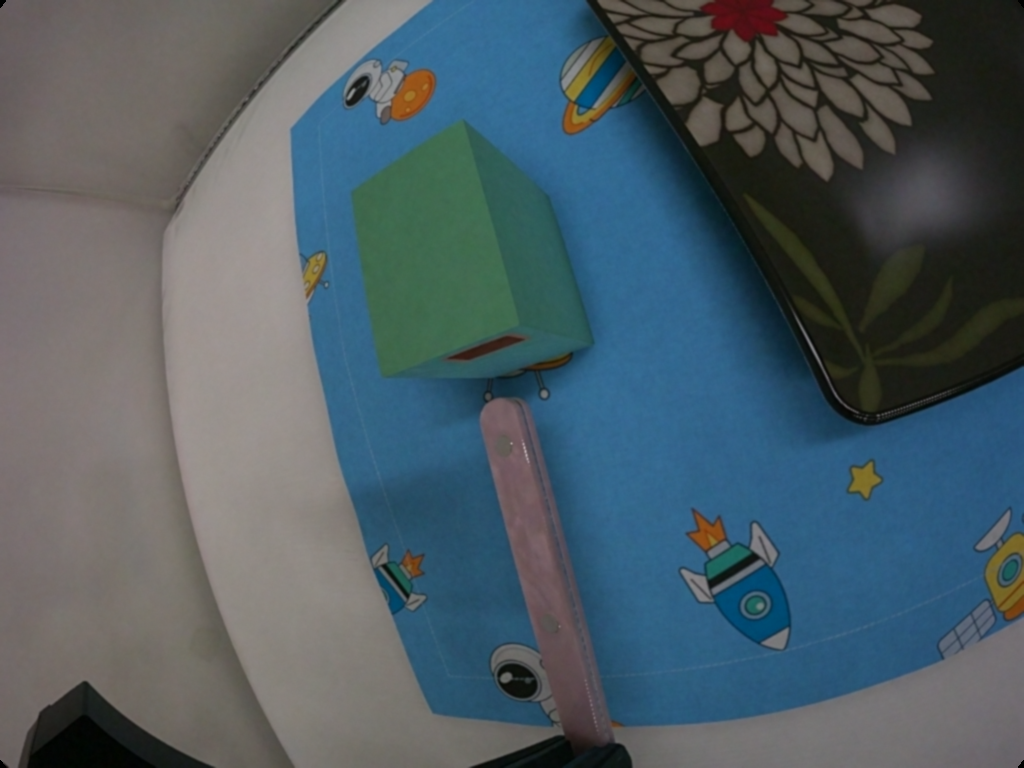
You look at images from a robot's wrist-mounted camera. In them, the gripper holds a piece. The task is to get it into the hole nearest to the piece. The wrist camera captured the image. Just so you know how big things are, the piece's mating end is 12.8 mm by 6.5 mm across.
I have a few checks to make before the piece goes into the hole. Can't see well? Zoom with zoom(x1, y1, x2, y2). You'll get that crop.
zoom(320, 280, 640, 600)
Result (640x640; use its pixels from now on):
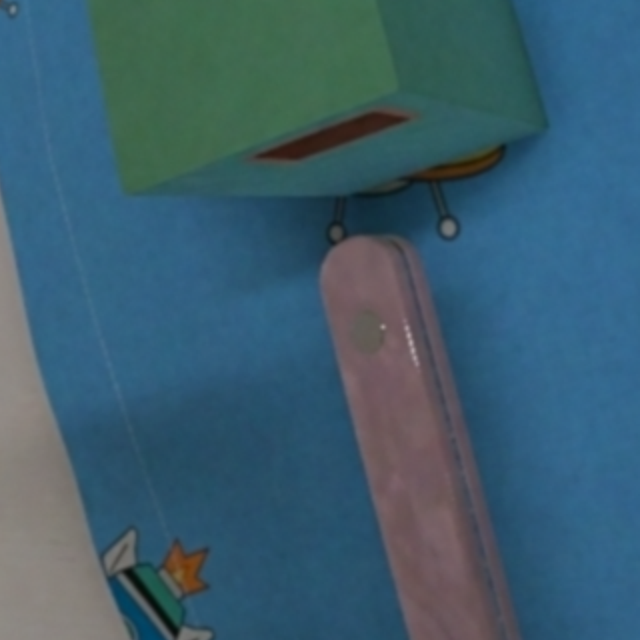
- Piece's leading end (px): [360, 238]
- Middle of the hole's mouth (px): [332, 137]
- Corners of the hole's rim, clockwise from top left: [249, 157], [372, 111], [413, 118], [298, 160]
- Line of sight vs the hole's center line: 78.4°
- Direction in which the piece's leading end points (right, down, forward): [-0.25, -0.94, 0.23]
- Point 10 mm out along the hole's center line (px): [352, 217]
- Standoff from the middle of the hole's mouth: 12 mm
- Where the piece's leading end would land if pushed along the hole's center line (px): [337, 145]
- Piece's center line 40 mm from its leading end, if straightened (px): [438, 540]
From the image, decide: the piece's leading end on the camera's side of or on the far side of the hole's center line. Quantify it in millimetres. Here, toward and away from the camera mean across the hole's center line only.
Far side, 6 mm
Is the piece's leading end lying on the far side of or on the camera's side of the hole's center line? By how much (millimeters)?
Far side, 6 mm
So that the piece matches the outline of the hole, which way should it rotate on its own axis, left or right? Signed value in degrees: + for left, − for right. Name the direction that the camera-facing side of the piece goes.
-13.2
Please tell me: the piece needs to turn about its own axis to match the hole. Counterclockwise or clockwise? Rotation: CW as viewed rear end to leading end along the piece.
Clockwise
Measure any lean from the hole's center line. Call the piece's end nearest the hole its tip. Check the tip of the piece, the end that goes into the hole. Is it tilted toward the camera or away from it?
Away from it
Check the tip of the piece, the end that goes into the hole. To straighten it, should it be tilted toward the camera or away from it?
Toward the camera
